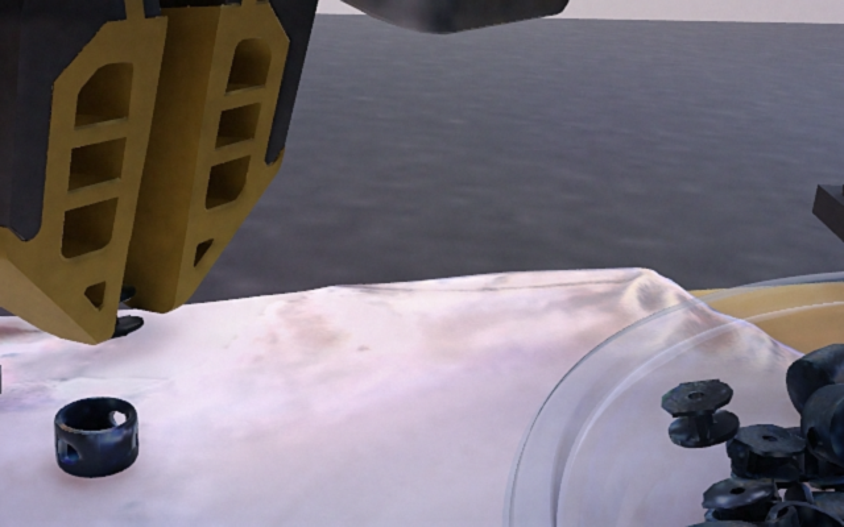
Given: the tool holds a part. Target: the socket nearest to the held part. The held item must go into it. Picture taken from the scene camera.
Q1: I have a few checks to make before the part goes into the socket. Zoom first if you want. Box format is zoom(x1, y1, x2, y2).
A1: zoom(10, 277, 260, 527)
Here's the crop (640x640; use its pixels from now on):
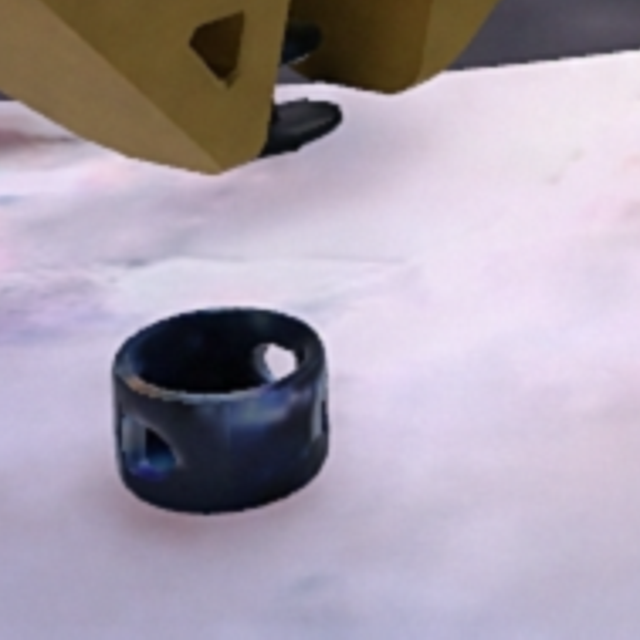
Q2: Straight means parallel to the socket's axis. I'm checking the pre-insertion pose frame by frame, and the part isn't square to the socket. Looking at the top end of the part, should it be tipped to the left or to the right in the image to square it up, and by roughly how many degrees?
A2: To the right, about 10°
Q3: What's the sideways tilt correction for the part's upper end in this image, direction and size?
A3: Right, 10°
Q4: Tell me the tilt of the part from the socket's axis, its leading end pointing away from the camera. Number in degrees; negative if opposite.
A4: -11
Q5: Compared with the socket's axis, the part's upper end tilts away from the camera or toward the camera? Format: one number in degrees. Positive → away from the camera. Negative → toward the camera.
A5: 11
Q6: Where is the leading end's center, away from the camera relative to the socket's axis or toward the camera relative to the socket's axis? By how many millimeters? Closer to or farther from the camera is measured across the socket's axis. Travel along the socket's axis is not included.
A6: toward, 8 mm
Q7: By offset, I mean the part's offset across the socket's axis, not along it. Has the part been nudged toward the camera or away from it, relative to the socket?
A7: Toward it
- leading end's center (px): (253, 141)
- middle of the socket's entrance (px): (219, 351)
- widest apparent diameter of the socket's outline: 176 px
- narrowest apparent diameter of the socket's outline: 80 px
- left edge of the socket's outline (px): (129, 358)
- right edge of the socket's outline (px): (307, 344)
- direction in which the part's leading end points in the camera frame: [0.16, 0.96, 0.22]
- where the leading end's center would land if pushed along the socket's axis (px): (264, 400)
